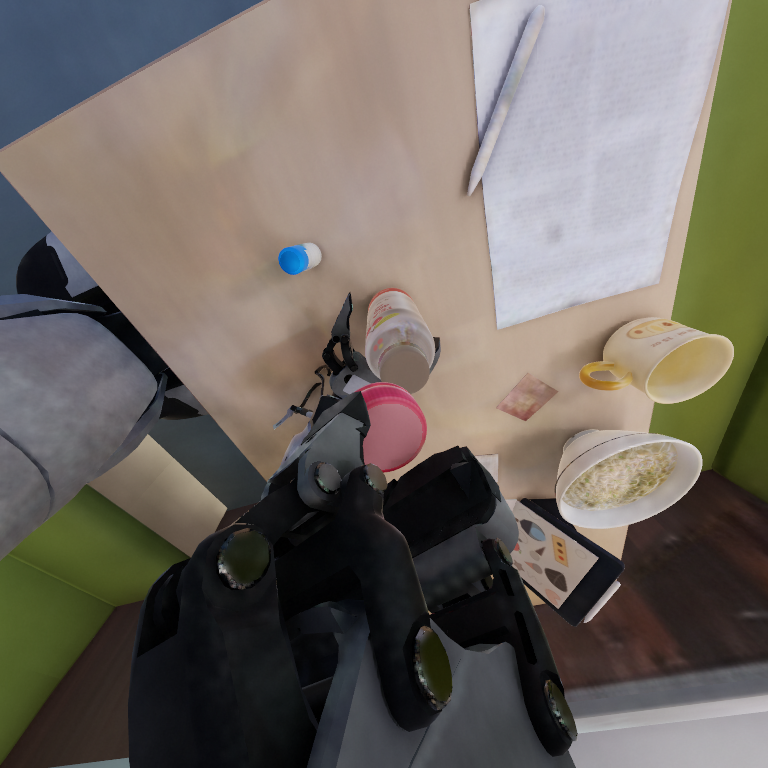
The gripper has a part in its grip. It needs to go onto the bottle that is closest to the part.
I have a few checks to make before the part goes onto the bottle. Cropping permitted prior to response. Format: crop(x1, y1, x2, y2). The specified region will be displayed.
crop(250, 280, 450, 480)
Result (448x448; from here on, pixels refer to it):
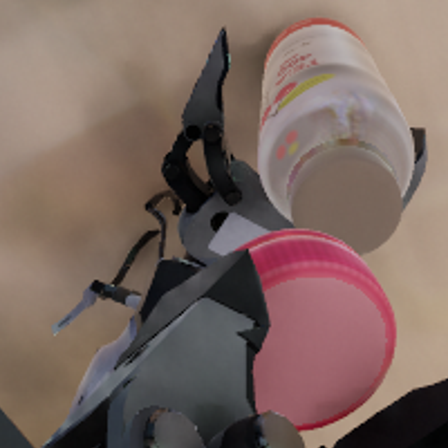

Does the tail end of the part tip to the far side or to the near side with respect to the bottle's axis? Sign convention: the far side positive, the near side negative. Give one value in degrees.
-9

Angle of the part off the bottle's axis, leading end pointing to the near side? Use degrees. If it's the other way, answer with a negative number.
-9

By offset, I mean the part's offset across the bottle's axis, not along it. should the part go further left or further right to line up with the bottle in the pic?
further right

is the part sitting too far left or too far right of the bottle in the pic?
too far left

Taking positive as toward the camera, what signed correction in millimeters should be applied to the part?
-12.1 mm

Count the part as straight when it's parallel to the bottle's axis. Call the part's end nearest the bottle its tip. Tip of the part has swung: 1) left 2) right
1

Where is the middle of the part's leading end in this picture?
(289, 314)

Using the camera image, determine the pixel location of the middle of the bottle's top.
(347, 211)

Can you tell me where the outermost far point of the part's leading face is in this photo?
(303, 388)

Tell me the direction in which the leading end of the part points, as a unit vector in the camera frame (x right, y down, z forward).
[-0.22, -0.33, 0.92]

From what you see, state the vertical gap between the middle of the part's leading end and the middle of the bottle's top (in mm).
67.0 mm

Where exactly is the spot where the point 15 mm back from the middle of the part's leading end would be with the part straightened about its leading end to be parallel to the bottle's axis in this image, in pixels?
(290, 359)

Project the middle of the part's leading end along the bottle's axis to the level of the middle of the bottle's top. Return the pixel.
(286, 186)

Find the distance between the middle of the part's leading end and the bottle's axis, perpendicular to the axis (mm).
22.4 mm
